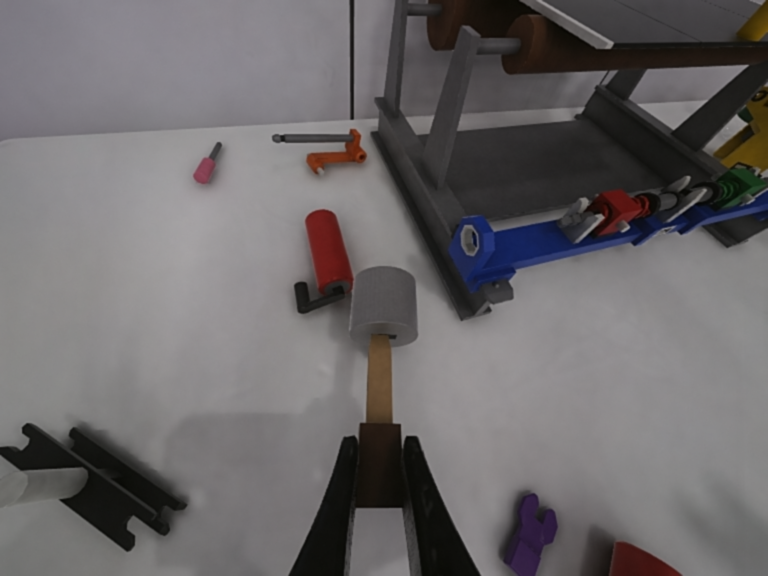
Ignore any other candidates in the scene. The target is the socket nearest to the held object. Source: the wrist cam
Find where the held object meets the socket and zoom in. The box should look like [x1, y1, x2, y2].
[290, 290, 430, 430]
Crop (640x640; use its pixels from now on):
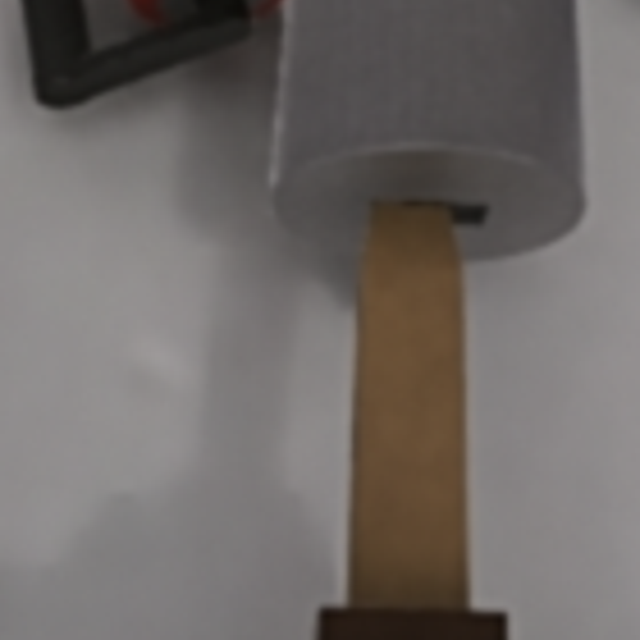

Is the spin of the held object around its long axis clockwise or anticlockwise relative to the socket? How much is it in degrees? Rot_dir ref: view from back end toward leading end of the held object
clockwise, 2.6°

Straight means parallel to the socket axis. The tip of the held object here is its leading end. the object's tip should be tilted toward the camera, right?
yes

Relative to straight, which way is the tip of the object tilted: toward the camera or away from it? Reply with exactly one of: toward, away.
away

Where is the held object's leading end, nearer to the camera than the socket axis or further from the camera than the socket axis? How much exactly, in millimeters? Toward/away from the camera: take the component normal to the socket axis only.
nearer, 7.9 mm

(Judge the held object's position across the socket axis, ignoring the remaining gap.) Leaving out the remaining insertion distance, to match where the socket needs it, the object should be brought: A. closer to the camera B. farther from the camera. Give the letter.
B

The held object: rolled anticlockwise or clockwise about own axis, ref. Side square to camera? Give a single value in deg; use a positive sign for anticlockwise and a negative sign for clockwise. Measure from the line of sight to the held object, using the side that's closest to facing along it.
-7.0

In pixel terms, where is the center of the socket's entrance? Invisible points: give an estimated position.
[428, 213]

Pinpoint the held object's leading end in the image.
[410, 205]

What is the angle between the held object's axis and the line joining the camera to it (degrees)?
62.1°

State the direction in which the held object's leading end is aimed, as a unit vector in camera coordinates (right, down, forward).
[0.00, -0.79, 0.61]

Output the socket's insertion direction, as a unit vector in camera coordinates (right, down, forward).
[0.01, -0.86, 0.52]

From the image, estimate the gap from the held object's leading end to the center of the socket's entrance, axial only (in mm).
2.2 mm

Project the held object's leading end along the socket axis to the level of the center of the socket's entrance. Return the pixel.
[410, 188]

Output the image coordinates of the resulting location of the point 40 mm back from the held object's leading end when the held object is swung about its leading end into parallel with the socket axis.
[402, 570]

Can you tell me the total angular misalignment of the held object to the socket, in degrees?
6.6°
